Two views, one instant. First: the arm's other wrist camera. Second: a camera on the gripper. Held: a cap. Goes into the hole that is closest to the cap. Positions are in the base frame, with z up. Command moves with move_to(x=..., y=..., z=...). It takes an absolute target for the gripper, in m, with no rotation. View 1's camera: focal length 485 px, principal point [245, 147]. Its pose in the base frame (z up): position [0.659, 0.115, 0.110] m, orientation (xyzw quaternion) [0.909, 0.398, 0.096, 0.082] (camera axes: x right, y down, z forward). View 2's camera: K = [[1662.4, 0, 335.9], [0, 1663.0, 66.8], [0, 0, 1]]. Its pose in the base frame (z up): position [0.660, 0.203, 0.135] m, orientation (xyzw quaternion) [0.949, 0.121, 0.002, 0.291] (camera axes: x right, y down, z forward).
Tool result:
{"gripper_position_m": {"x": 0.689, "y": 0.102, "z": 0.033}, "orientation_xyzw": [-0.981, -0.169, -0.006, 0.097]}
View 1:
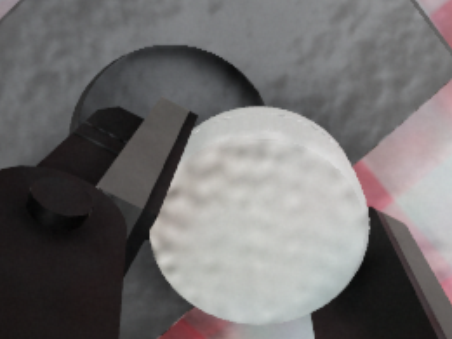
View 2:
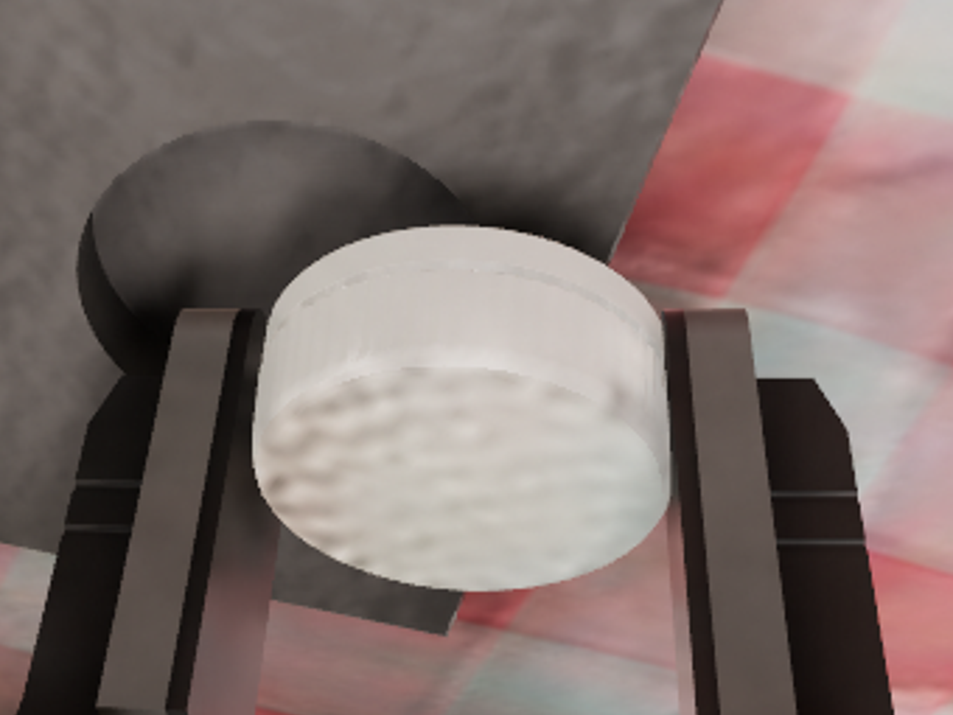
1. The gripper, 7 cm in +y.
move_to(x=0.689, y=0.172, z=0.033)

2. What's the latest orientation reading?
[-0.981, -0.169, -0.006, 0.097]

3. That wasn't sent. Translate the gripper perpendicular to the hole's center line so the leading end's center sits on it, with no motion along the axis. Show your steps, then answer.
Now at {"x": 0.689, "y": 0.102, "z": 0.033}
Move by {"x": -0.016, "y": -0.006, "z": 0.000}
x: 0.689 - 0.016 = 0.673
y: 0.102 - 0.006 = 0.096
z: 0.033 + 0.000 = 0.033
Answer: move_to(x=0.673, y=0.096, z=0.033)
